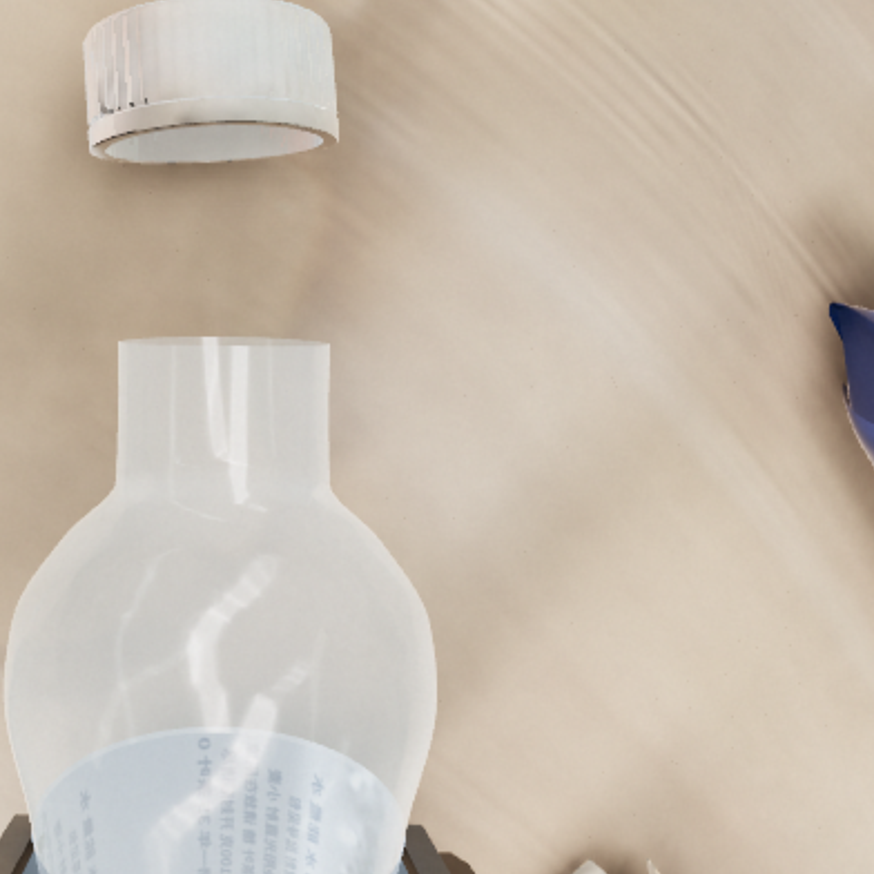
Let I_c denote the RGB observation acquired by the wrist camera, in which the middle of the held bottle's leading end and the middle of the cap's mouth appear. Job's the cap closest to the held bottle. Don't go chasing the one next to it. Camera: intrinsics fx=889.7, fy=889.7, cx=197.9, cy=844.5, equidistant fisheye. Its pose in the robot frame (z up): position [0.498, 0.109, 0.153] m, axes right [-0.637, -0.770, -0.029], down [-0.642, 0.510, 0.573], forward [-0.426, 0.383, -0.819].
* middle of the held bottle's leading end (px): (223, 340)
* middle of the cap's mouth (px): (214, 144)
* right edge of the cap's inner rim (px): (323, 142)
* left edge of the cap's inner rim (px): (105, 152)
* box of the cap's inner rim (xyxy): [106, 124, 322, 161]
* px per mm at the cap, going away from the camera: 1.3
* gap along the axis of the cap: 27 mm
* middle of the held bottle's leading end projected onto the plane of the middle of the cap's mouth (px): (211, 132)
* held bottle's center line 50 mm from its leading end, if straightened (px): (241, 702)
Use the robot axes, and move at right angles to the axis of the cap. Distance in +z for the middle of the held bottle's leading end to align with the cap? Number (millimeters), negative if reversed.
-9
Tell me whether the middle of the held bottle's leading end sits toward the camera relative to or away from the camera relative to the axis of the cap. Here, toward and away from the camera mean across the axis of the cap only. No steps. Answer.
toward
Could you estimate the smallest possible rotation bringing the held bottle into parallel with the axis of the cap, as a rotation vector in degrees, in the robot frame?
[0, 0, 3]
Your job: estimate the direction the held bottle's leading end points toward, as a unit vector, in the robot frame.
[0.77, -0.64, 0.00]
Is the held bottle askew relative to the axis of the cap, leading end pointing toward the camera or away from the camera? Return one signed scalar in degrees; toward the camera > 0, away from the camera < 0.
0.1
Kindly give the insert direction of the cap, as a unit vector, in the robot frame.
[0.81, -0.59, 0.00]
